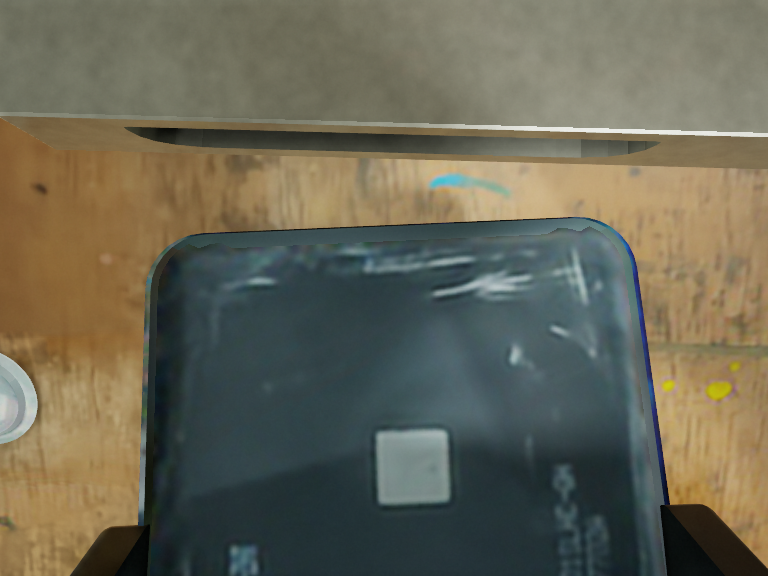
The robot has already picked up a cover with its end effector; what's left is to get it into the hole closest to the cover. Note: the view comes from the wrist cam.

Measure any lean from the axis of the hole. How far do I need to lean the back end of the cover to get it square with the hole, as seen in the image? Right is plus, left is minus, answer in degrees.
-4.4°

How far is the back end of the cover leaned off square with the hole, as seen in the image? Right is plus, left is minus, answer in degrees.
4.4°

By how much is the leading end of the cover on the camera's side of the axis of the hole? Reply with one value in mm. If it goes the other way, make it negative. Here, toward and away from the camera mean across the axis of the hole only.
-1.5

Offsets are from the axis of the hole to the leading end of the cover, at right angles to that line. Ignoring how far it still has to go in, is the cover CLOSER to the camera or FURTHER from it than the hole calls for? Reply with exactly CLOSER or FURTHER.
FURTHER

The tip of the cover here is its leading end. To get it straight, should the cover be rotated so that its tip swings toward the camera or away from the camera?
Toward the camera

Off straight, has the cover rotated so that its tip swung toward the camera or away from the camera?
Away from the camera
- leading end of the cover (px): [390, 228]
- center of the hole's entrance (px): [392, 143]
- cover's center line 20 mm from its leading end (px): [396, 348]
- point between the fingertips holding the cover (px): [406, 545]
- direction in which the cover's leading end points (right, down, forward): [-0.05, -0.97, 0.23]
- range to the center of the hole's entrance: 11.5 cm
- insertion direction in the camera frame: [0.03, -1.00, 0.07]
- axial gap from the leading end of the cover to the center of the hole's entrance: 13.9 mm
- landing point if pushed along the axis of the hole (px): [392, 146]
